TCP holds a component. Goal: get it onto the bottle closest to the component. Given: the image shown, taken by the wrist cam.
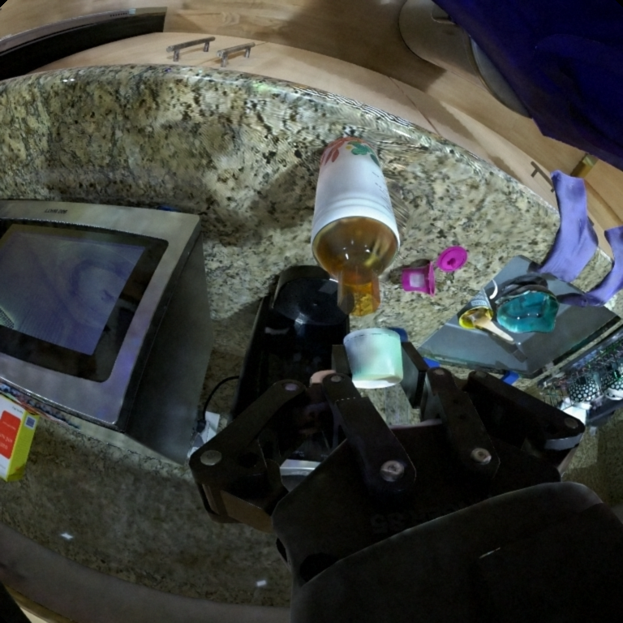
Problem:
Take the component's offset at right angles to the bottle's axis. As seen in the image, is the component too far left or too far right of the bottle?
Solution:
Too far right

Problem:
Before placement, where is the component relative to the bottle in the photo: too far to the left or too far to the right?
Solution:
It's too far to the right.

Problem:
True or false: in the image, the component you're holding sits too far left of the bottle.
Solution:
False

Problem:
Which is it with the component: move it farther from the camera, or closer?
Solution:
Move it farther from the camera, 3 mm.

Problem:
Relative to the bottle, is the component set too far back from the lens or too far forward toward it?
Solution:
Too far forward toward the lens, 3 mm.

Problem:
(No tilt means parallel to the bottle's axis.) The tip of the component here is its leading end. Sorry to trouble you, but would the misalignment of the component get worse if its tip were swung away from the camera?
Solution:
No
